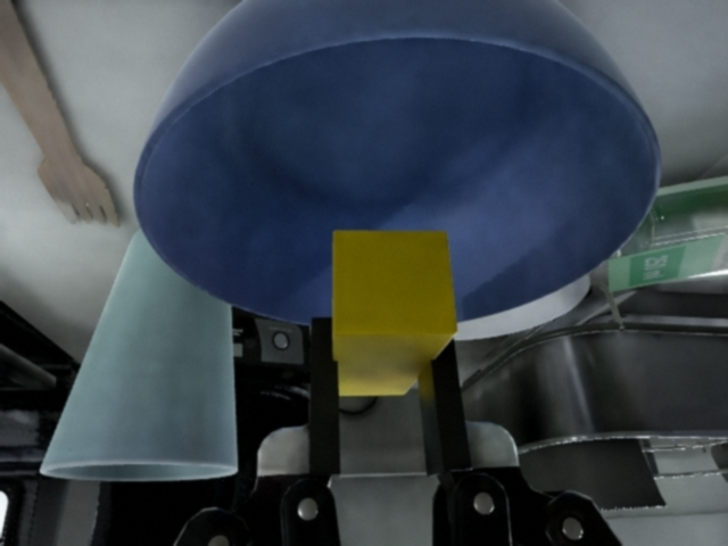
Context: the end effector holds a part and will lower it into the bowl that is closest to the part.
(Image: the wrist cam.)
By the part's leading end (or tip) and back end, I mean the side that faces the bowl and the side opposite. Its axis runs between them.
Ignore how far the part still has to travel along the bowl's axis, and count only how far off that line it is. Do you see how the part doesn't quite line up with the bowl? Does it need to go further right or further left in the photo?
It needs to go further right.
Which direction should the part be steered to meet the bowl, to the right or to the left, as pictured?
It should be steered to the right.
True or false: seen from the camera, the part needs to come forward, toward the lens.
False
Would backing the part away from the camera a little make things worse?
No
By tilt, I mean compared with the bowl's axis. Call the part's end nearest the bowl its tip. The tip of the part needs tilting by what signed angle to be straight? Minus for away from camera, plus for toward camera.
-4.3°
